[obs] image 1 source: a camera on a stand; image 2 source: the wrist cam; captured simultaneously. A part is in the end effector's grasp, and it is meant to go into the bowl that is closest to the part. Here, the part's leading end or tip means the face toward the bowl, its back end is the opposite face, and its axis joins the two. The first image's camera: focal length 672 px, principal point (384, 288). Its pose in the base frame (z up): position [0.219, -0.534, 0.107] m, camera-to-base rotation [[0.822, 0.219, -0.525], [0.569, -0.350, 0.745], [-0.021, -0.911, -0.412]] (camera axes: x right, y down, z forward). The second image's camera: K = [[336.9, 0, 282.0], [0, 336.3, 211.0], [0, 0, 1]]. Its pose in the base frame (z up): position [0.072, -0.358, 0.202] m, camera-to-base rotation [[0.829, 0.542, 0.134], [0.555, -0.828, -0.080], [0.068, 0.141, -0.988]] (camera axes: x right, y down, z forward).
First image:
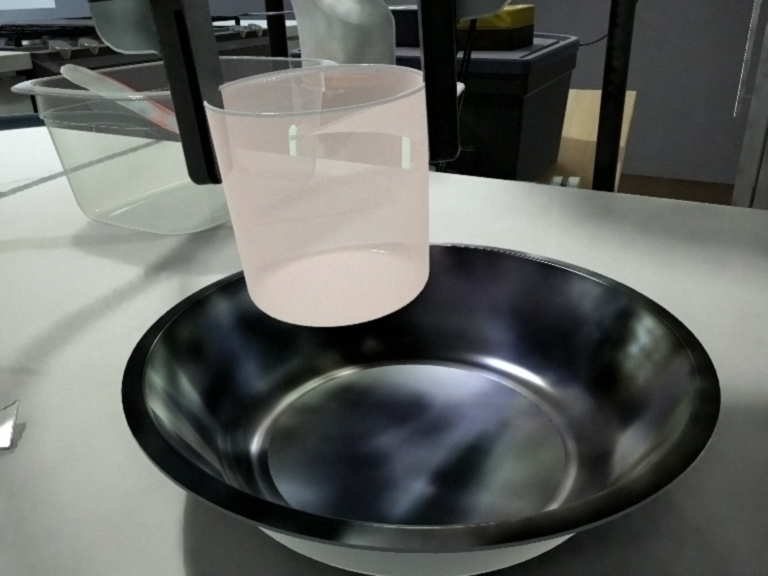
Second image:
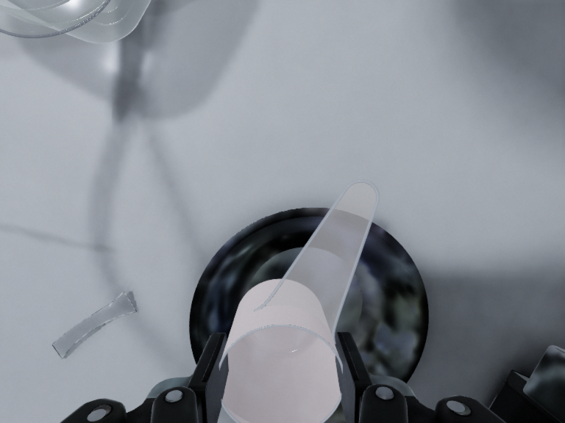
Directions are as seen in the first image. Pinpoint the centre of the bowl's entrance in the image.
(415, 336)

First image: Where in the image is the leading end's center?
(340, 285)

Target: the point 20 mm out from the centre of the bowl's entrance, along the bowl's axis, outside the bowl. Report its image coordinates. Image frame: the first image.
(414, 258)

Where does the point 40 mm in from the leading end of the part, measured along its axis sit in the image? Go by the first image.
(320, 123)

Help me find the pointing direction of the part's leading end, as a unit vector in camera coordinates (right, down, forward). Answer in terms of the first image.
[0.07, 0.88, 0.47]

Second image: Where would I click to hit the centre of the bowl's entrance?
(312, 326)

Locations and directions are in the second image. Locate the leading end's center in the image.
(279, 317)

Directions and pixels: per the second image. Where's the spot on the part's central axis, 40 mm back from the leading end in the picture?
(280, 369)

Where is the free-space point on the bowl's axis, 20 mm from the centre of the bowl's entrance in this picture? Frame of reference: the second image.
(318, 346)

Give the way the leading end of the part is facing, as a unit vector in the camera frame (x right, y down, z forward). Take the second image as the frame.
[-0.01, -0.21, 0.98]

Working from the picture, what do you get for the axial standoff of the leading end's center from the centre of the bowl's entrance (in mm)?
9.0 mm

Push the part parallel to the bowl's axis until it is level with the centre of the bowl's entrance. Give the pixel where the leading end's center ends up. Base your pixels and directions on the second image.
(278, 309)

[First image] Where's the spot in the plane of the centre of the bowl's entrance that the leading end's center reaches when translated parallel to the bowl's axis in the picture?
(341, 317)

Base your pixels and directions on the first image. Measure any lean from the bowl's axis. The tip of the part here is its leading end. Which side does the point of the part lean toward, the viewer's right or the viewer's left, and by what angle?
The viewer's right, 3.2°

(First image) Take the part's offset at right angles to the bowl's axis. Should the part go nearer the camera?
Yes

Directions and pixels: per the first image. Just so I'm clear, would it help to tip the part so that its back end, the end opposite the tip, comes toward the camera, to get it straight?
No

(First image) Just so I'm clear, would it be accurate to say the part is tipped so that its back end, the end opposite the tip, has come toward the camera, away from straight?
Yes

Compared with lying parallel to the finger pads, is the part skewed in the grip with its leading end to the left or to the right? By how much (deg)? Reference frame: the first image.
Left, 1.0 degrees

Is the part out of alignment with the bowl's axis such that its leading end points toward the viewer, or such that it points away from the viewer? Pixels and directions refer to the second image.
Toward

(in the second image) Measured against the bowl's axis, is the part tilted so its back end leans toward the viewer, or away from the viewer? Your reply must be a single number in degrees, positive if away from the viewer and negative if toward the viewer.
3.0
